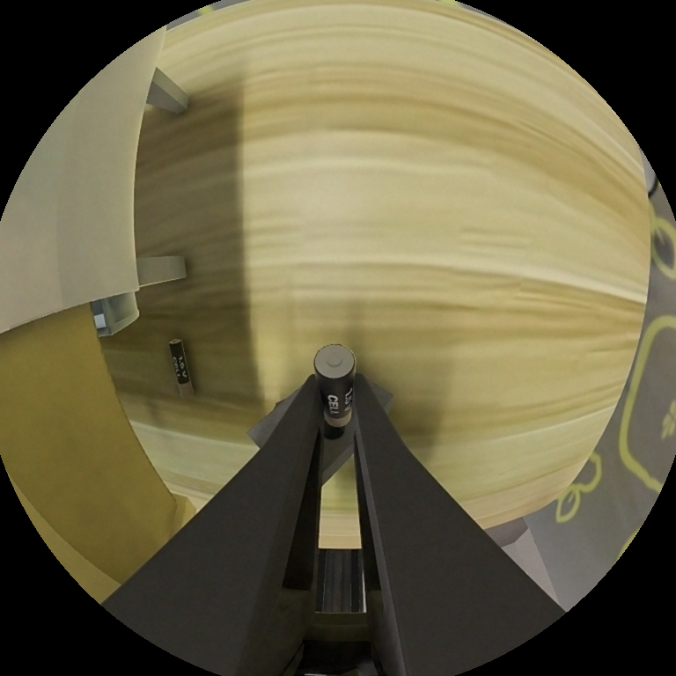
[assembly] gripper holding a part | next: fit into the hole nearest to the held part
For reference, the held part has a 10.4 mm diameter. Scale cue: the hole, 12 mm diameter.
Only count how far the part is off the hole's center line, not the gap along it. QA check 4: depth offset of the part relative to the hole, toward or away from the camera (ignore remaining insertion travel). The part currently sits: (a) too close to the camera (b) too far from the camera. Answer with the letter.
a
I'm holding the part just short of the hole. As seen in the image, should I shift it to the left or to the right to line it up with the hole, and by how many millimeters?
To the left, 3.2 mm
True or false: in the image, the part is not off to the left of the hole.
True
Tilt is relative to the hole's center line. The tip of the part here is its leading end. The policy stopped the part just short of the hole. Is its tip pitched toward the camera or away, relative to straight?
Its tip is pitched away from the camera.
